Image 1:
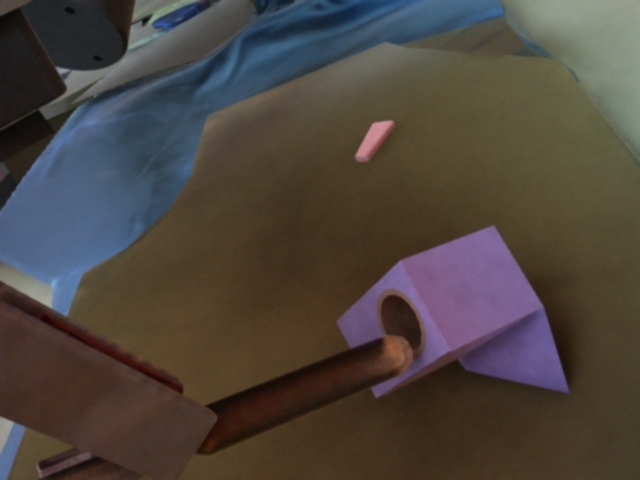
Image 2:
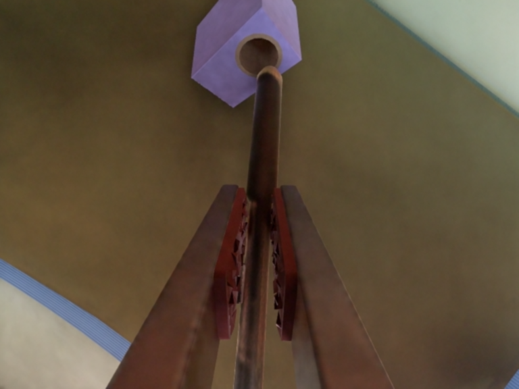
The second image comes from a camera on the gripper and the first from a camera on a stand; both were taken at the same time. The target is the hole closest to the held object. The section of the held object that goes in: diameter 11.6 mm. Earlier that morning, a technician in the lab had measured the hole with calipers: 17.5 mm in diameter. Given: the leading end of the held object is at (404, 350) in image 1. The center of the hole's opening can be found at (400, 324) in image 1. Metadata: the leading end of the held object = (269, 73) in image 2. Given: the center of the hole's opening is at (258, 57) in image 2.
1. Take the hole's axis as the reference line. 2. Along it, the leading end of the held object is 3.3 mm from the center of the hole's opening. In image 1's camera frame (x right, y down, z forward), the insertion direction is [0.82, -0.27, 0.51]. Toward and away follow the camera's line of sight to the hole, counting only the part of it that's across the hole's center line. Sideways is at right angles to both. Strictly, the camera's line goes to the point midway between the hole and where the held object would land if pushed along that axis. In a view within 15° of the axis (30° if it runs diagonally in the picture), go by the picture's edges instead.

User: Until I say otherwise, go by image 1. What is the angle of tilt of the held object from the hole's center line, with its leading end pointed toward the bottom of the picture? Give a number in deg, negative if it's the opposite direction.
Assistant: 2
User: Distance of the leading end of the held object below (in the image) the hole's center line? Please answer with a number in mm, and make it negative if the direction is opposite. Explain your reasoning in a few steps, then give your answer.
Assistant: Leading end at (404, 350), hole at (400, 324)
Gap along the axis ≈ 3.3 mm
Pushed straight in, it lands at (413, 345)
Its miss has a component of 25.4 px toward the bottom of the picture
Scale that way ≈ 3.63 px/mm
Offset = 25.4 / 3.63 = 7.0 mm
=> 7.0
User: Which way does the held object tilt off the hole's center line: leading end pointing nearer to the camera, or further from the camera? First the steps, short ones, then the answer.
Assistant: If it were straight, the held object would be seen about 56° from end-on
It's seen about 61° from end-on
Its back end leans 61 - 56 = 5° further from the camera, so its leading end points nearer to the camera
=> nearer
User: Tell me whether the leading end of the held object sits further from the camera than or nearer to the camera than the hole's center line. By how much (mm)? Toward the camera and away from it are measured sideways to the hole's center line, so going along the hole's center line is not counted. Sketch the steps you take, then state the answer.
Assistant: Image 1: leading end at (404, 350), hole at (400, 324)
Image 2: leading end at (269, 73), hole at (258, 57)
Let g be the gap along the axis, d the offset away from image 1's camera, and s the offset downward in image 1
s ≈ 7.0 mm
In image 1 it looks 1.8 mm out along the axis: 0.83 g + 0.56 d - 0.01 s = 1.8
In image 2 it looks 5.0 mm across the axis (right is positive): -0.84 d + 0.54 s = 5.0
Solving: g = 3.2 mm, d = -1.5 mm
=> nearer, 1.5 mm
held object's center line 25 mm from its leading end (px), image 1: (327, 381)
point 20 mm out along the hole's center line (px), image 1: (343, 348)
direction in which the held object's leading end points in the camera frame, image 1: [0.86, -0.26, 0.44]
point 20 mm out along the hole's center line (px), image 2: (259, 93)
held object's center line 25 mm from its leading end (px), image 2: (266, 118)
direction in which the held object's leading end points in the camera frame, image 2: [0.07, -0.94, 0.32]
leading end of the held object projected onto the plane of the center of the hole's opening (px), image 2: (269, 67)
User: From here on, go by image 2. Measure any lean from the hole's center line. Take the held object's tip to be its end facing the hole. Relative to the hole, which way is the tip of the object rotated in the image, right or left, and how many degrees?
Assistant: Right, 5 degrees
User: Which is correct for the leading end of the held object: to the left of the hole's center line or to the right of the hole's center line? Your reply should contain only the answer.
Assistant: right
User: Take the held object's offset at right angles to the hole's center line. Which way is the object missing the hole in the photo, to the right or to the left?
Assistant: It's missing it to the right.
